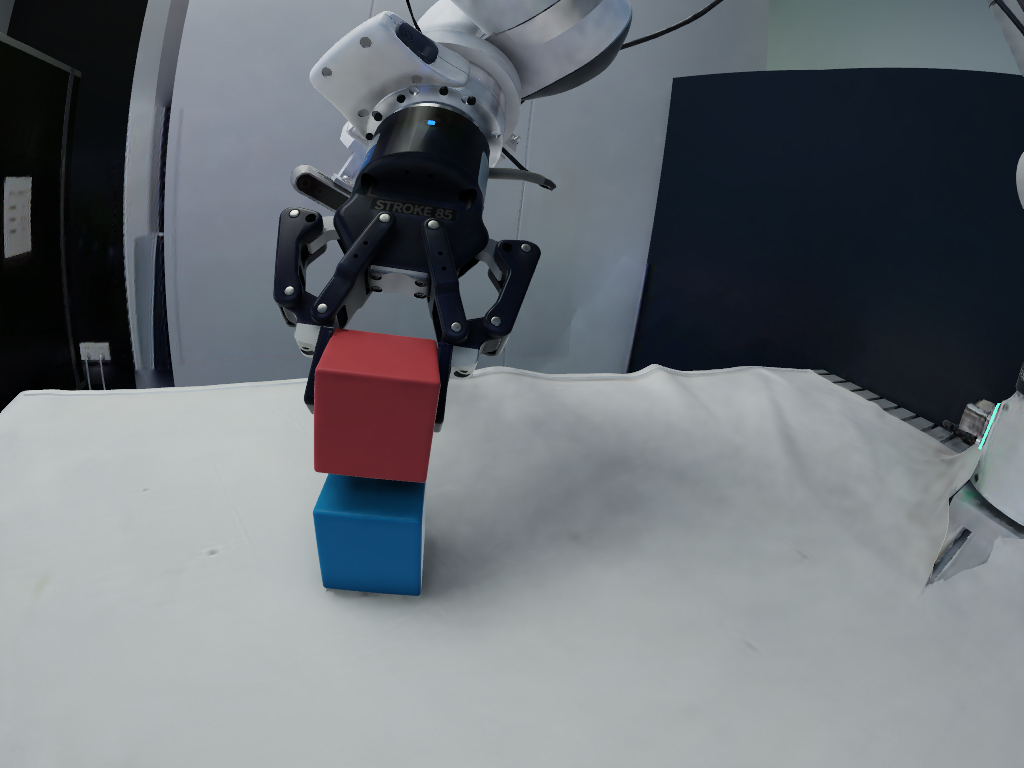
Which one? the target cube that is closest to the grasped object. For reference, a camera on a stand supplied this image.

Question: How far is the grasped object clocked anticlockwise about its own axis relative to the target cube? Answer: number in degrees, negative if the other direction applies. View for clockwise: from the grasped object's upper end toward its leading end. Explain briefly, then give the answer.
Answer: Across its leading end, its midline runs from (322, 443) to (424, 453)
Matched to the target cube, that would run from (323, 440) to (424, 456)
So it's rolled about 5° anticlockwise
Answer: 5
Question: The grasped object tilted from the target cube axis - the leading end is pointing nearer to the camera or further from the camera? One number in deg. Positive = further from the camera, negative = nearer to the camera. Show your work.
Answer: If it were straight, the grasped object would be seen about 61° from end-on
It's seen about 57° from end-on
Its upper end leans 61 - 57 = 4° nearer to the camera, so its leading end points further from the camera
Answer: 4
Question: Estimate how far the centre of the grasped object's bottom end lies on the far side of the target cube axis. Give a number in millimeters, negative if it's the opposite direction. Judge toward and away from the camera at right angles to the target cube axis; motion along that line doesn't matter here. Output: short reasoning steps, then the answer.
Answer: Leading end at (373, 448), target cube at (373, 485)
Gap along the axis ≈ 17.3 mm
Pushed straight on, it lands at (373, 479)
Its miss has a component of 6.0 px further from the camera
Scale that way ≈ 1.11 px/mm
Offset = 6.0 / 1.11 = 5.4 mm
Answer: 5.4
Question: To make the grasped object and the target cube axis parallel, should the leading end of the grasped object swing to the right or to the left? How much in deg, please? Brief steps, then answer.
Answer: Leading end at (373, 448)
30 mm back along its center line: (377, 392)
If it were straight, that would be at (373, 390)
The difference has a component of 4.6 px to the right
At about 2.21 px/mm, that's 4.6 / 2.21 = 2.1 mm
Its upper end leans asin(2.1 / 30) = 4° that way, so its leading end points to the left
Answer: 4° right
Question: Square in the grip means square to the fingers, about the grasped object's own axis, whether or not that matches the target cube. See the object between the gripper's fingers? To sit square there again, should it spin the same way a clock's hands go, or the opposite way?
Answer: It should spin the same way as a clock's hands, by 5°.
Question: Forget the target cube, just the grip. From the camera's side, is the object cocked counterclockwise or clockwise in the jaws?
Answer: counterclockwise
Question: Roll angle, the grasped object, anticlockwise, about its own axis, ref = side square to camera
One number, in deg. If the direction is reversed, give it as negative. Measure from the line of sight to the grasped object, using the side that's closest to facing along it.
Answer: -2
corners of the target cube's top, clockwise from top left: (335, 455), (427, 463), (421, 520), (311, 510)
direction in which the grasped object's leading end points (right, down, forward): [-0.20, 0.90, 0.40]
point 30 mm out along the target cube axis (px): (372, 430)
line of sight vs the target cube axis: 57°
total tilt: 6°
